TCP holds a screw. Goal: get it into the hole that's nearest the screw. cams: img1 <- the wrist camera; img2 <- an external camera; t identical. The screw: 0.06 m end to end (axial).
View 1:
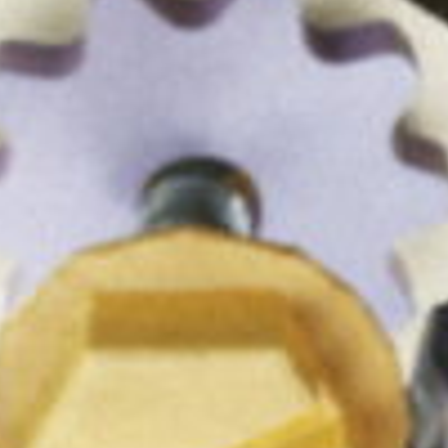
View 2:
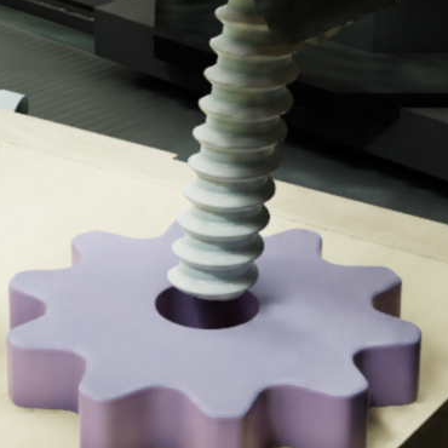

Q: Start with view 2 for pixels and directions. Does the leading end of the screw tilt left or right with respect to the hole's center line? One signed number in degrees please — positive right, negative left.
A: -9.8
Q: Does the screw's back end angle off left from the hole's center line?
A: no
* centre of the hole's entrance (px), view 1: (199, 211)
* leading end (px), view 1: (196, 222)
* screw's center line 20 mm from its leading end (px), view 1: (195, 295)
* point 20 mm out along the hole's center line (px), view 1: (201, 313)
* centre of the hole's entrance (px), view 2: (207, 303)
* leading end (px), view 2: (207, 286)
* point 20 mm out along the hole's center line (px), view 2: (207, 160)
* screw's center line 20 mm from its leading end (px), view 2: (234, 143)
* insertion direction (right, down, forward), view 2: [0.04, 0.96, 0.29]
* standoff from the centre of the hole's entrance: 2.3 mm
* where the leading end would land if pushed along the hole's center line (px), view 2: (207, 302)
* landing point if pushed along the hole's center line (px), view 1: (196, 211)
